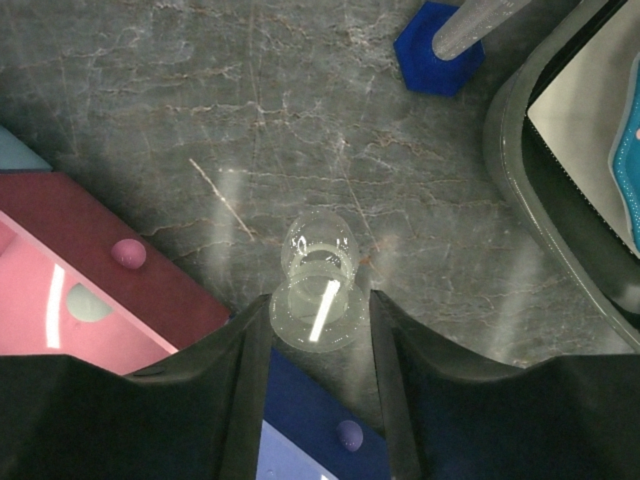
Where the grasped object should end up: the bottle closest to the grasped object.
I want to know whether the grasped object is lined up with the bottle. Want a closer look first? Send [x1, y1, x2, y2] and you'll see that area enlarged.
[260, 220, 370, 330]
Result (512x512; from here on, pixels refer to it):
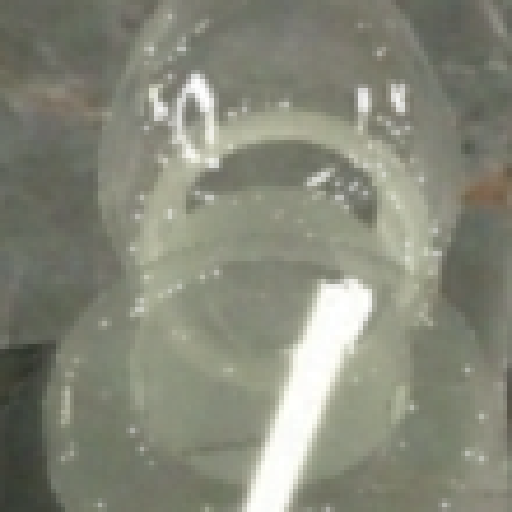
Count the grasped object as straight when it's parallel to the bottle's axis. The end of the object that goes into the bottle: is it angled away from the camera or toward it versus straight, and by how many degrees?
Toward the camera, 15°
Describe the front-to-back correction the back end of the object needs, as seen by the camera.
Leaning toward the camera
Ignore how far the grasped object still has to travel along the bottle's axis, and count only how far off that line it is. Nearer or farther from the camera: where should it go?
farther
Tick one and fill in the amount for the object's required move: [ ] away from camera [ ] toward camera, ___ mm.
Away from camera, 3.0 mm
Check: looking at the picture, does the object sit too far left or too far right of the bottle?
Too far left
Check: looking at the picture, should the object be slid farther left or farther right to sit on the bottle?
Farther right
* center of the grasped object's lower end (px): x=270, y=288
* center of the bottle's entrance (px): x=285, y=253
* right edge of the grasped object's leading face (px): x=389, y=284
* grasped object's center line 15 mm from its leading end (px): x=271, y=384
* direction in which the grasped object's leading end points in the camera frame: [-0.01, -0.45, 0.89]
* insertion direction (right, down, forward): [-0.01, -0.21, 0.98]
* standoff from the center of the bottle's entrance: 20.8 mm
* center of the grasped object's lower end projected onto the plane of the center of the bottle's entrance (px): x=268, y=226
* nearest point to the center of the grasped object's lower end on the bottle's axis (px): x=289, y=318
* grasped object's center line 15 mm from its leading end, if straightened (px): x=271, y=344
